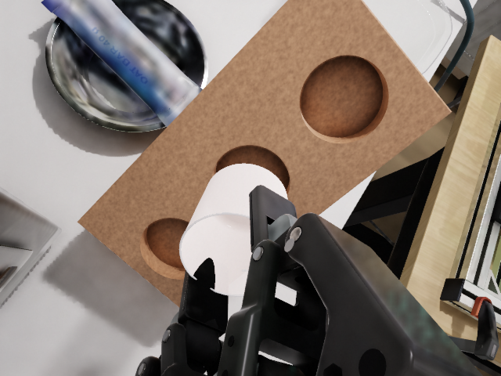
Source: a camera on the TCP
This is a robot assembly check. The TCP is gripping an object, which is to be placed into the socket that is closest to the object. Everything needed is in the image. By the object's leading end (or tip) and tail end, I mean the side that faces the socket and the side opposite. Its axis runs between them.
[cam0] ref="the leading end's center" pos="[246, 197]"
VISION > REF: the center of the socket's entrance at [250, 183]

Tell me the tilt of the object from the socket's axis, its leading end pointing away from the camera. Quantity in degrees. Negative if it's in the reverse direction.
-9.7
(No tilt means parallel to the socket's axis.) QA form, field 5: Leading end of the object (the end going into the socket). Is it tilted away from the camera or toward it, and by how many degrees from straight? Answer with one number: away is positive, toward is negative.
-9.7°
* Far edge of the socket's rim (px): [242, 216]
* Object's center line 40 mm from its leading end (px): [235, 246]
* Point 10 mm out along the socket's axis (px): [249, 189]
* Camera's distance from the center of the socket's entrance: 22.5 cm
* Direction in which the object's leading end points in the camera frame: [0.12, -0.53, 0.84]
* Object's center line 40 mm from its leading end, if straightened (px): [238, 233]
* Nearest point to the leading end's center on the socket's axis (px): [246, 198]
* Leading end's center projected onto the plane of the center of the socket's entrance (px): [250, 182]
